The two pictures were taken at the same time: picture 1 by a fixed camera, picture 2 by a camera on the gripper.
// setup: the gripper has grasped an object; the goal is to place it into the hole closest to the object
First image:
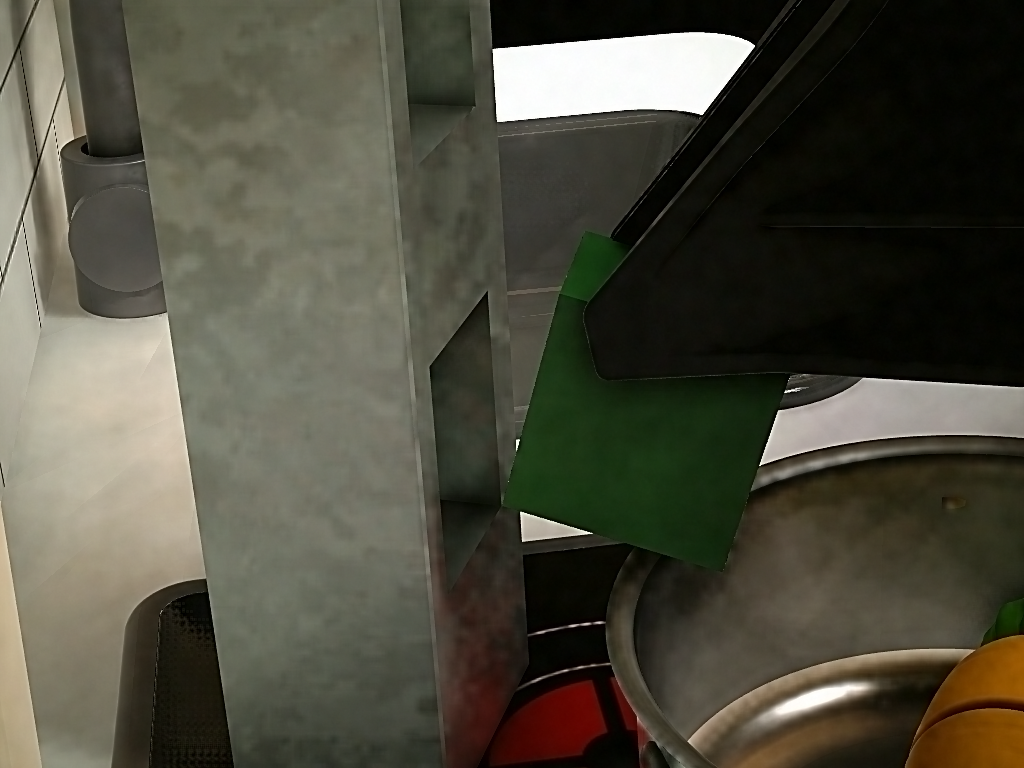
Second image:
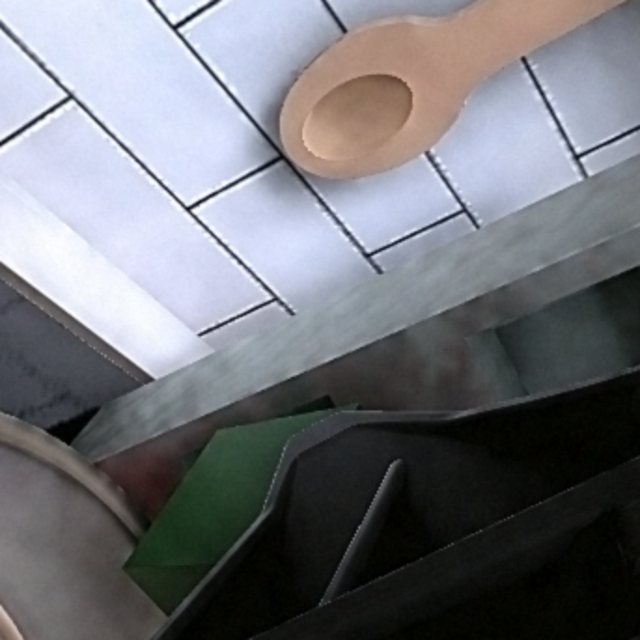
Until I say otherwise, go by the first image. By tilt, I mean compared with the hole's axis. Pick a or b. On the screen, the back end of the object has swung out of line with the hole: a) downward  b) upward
a
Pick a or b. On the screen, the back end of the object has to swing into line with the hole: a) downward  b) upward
b
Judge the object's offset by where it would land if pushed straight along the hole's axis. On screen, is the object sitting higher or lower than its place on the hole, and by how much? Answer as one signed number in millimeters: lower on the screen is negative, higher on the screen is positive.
+13.5 mm
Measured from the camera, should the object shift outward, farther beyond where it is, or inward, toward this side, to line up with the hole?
Outward
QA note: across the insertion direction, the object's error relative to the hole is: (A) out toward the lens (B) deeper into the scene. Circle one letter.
A
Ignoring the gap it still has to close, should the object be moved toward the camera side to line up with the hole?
No
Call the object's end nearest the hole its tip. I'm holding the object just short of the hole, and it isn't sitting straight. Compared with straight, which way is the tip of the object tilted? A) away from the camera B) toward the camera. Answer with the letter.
B
